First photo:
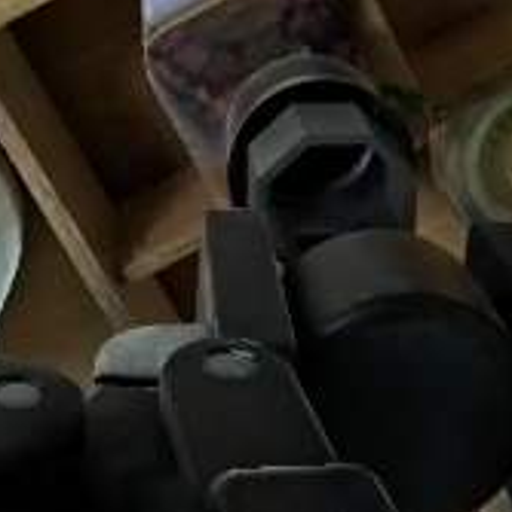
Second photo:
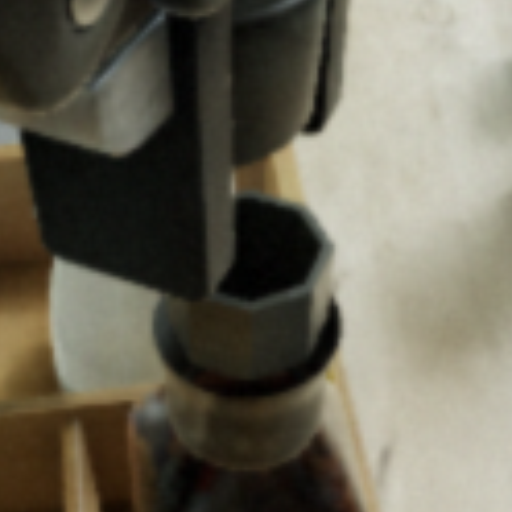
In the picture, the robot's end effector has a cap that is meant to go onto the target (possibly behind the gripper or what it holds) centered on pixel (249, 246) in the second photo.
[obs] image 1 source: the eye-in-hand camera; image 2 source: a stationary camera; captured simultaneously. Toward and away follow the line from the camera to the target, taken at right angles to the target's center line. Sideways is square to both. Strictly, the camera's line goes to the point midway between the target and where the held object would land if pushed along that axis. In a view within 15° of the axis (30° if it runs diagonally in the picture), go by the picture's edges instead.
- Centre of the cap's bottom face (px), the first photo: (373, 338)
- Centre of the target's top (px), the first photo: (336, 210)
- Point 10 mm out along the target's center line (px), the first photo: (349, 239)
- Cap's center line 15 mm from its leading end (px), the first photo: (400, 405)
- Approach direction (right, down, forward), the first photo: [-0.04, -0.21, 0.98]
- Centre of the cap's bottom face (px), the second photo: (197, 98)
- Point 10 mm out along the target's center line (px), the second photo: (251, 189)
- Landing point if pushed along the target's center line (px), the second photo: (198, 238)
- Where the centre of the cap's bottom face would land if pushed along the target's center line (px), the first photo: (342, 259)
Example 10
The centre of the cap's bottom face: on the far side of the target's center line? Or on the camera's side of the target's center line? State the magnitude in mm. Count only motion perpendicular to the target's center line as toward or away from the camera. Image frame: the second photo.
Far side, 1.7 mm
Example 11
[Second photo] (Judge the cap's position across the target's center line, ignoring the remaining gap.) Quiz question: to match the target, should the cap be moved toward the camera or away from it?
Toward it
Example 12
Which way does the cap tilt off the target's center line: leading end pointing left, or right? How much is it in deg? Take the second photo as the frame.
Right, 1 degree
